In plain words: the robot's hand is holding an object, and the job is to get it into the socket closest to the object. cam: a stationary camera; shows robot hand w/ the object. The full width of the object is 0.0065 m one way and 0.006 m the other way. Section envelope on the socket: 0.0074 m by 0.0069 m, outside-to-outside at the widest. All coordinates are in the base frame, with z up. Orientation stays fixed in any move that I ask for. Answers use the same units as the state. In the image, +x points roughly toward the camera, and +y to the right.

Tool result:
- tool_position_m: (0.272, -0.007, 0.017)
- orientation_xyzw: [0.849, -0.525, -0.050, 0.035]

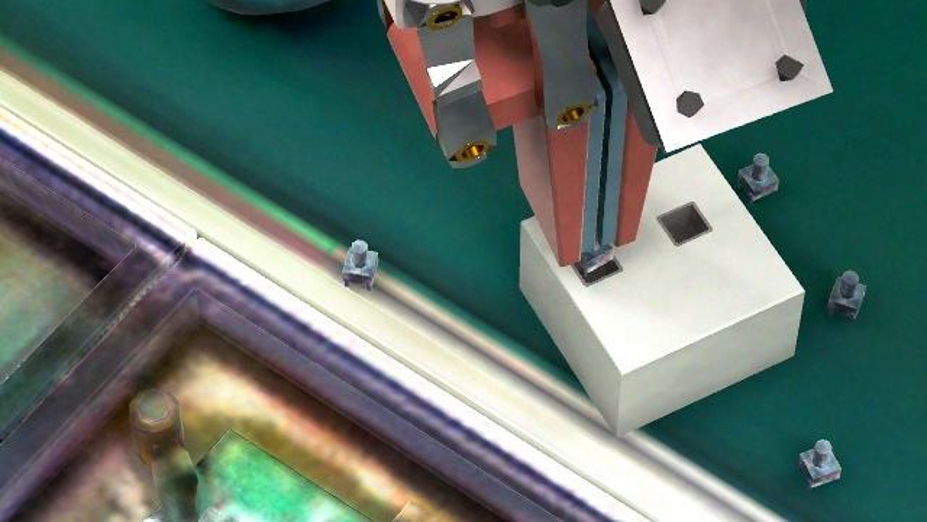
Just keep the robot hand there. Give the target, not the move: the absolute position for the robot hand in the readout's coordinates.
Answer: (0.272, -0.007, 0.017)
